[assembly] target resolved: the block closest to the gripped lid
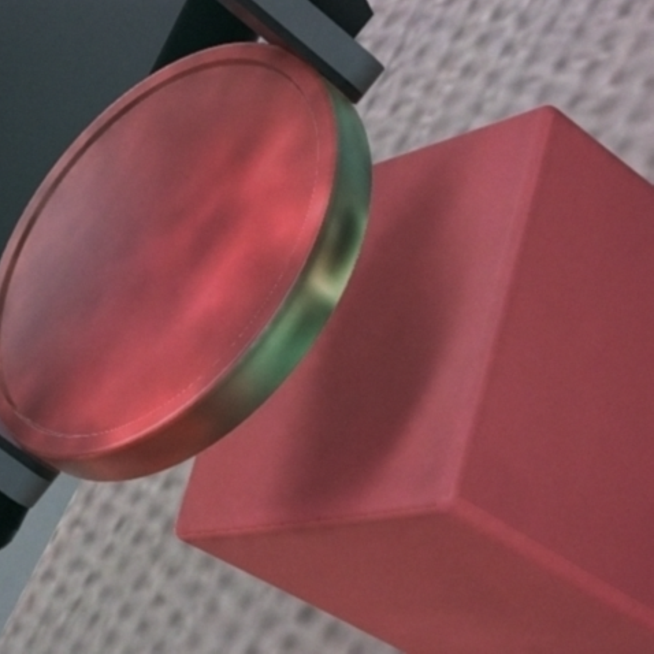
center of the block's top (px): (347, 329)
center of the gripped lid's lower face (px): (184, 269)
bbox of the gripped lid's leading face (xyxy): [17, 71, 373, 482]
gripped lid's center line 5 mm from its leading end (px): (162, 252)
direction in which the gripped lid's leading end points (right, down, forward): [0.65, 0.47, 0.60]
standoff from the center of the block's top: 39.1 mm
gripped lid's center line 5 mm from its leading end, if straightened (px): (158, 253)
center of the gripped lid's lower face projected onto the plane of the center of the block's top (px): (371, 381)
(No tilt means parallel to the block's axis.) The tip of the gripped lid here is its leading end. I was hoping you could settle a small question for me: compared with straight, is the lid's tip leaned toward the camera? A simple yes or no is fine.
No
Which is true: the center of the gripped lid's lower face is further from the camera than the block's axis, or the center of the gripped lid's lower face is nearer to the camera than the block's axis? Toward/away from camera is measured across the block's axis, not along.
nearer
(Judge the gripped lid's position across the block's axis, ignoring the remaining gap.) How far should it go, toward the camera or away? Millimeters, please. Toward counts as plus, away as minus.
-14.2 mm
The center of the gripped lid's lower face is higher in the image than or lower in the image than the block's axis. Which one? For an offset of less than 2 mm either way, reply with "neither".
lower
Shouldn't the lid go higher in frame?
Yes
